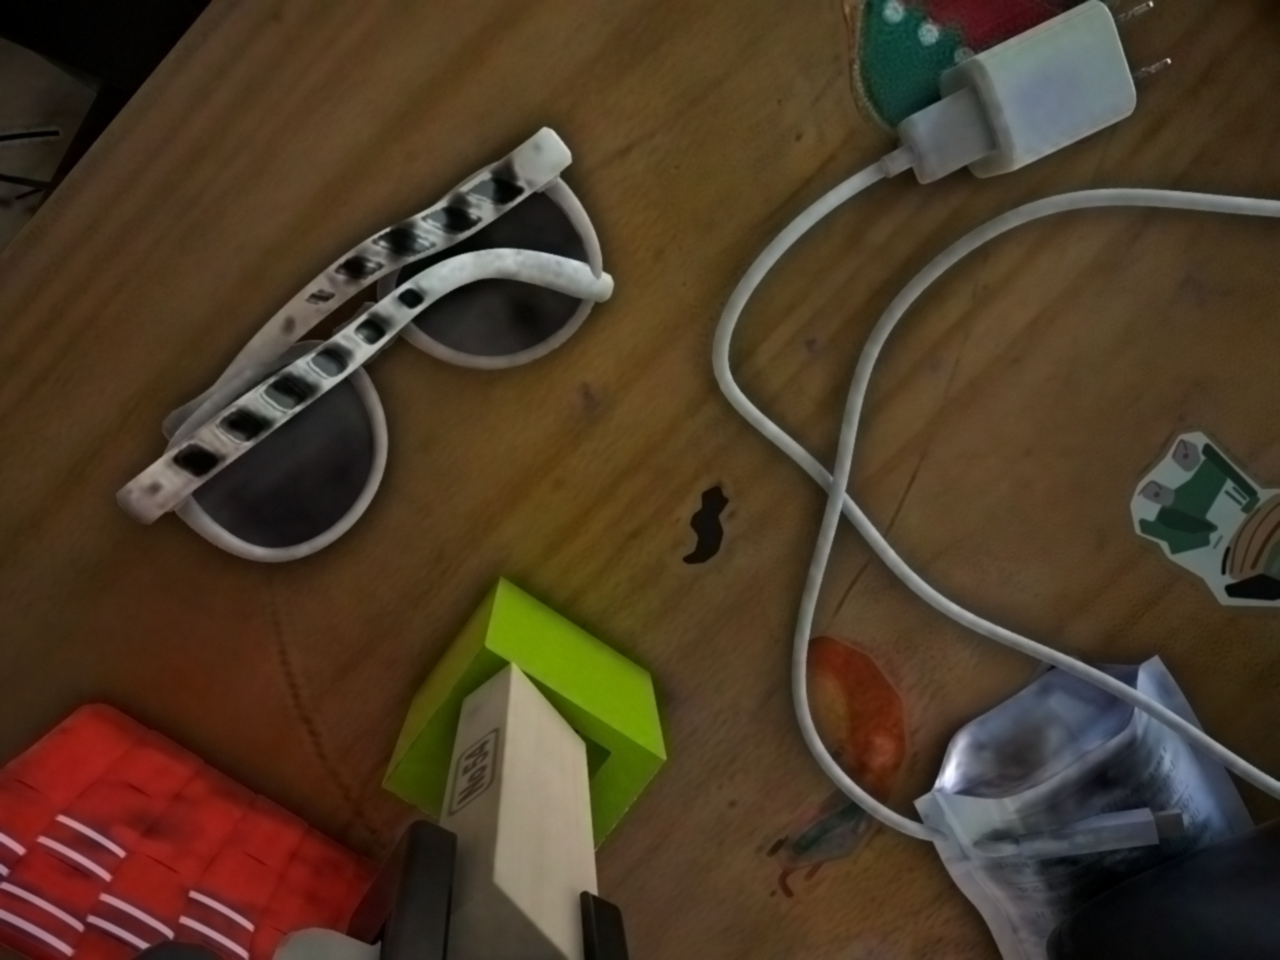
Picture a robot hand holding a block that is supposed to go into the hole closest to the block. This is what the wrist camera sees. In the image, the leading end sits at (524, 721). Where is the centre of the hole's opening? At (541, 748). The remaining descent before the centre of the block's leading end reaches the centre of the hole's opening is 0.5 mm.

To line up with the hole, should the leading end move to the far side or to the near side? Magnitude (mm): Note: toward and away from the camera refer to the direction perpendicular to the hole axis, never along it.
far side, 6.1 mm

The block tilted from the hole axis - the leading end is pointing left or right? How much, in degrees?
left, 1°

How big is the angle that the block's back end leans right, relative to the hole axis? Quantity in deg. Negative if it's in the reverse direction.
1

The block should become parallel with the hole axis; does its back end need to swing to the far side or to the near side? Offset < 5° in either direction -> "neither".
neither

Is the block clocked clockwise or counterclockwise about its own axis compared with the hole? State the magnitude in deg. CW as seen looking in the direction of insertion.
clockwise, 17°

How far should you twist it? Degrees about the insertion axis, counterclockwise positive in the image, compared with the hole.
+17

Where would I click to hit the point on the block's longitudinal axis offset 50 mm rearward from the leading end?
(518, 862)

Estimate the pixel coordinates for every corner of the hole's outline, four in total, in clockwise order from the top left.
(510, 688), (612, 752), (571, 805), (470, 743)

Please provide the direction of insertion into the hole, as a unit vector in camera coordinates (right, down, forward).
[-0.07, -0.22, 0.97]

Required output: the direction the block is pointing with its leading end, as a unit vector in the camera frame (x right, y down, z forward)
[-0.09, -0.21, 0.97]

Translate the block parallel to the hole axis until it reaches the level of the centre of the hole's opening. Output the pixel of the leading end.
(525, 720)
